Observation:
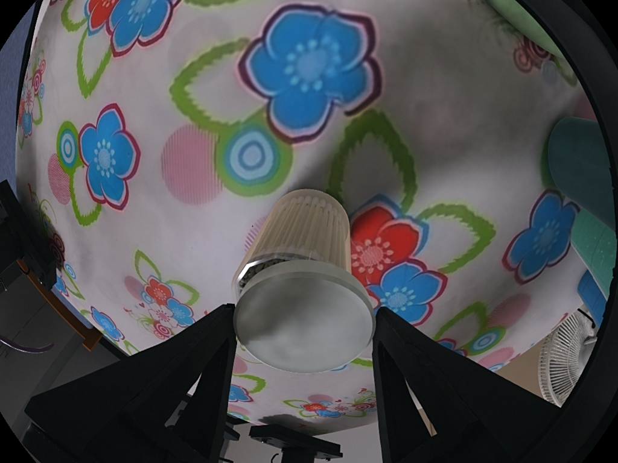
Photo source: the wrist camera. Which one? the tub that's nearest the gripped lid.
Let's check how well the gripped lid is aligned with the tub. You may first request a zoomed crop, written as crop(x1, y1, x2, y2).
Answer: crop(210, 160, 500, 450)
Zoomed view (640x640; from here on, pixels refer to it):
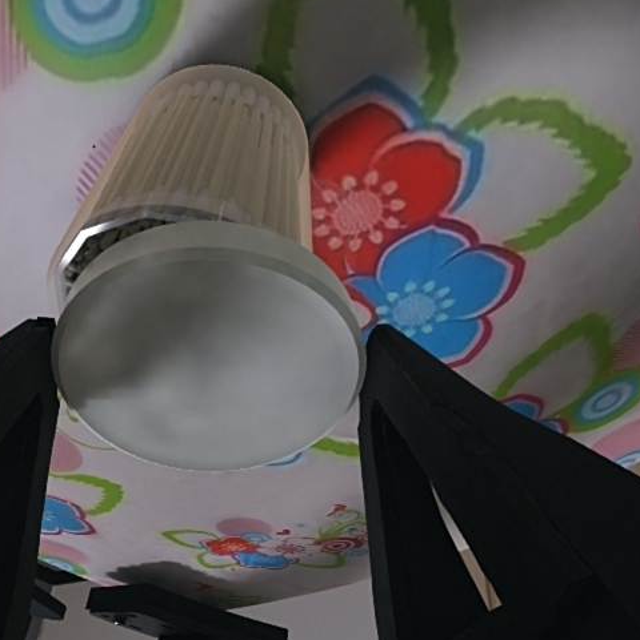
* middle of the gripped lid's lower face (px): (209, 350)
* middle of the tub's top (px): (176, 318)
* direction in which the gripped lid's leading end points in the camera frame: [0.00, -0.37, 0.93]
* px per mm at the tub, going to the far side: 3.5
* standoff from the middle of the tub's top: 6.9 mm
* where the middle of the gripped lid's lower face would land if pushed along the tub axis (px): (214, 324)

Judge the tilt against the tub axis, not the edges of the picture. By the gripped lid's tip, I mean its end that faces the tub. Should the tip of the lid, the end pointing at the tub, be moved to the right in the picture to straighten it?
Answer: Yes

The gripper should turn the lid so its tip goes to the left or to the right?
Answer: So the tip goes to the right.

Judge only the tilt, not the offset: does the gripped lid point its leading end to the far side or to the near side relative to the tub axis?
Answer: far side

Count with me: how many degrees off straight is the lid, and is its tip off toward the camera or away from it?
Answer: 7.6 degrees, away from the camera.
